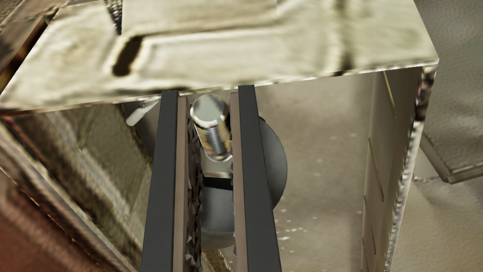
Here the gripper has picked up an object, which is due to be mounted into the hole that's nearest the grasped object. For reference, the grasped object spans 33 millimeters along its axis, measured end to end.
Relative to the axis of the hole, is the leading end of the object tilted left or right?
right
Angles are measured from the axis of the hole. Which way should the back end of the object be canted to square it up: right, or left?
It should be canted right.
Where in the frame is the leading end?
(221, 154)
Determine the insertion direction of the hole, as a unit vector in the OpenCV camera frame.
[-0.14, 0.39, 0.91]
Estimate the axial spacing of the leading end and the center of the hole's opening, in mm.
8.1 mm
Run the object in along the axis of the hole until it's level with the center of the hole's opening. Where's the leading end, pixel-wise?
(219, 163)
